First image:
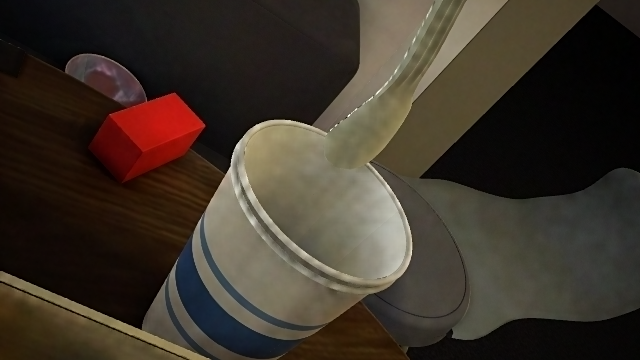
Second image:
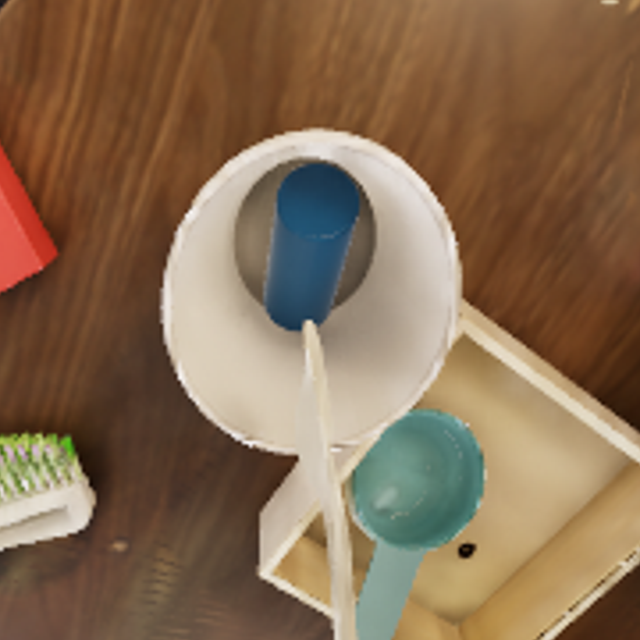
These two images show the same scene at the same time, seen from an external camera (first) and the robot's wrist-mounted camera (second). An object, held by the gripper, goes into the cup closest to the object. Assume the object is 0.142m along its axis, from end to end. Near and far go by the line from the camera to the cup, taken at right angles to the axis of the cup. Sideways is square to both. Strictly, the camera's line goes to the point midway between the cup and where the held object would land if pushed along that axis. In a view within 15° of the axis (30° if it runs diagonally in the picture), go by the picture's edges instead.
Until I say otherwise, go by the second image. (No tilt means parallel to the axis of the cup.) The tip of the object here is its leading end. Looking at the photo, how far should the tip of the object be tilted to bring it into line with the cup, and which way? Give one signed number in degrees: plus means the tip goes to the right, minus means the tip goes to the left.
5°
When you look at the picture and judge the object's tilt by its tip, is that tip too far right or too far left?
The tip is too far left.
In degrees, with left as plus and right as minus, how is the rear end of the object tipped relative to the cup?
-5°
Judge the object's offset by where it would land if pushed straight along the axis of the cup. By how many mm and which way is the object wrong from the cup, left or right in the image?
0.9 mm right
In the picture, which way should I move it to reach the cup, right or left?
left
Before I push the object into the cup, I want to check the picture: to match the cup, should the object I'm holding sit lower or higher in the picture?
higher
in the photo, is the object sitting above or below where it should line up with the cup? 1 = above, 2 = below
2
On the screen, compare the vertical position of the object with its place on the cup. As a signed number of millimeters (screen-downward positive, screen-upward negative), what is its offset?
+3.8 mm
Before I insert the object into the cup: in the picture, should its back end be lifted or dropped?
Lifted
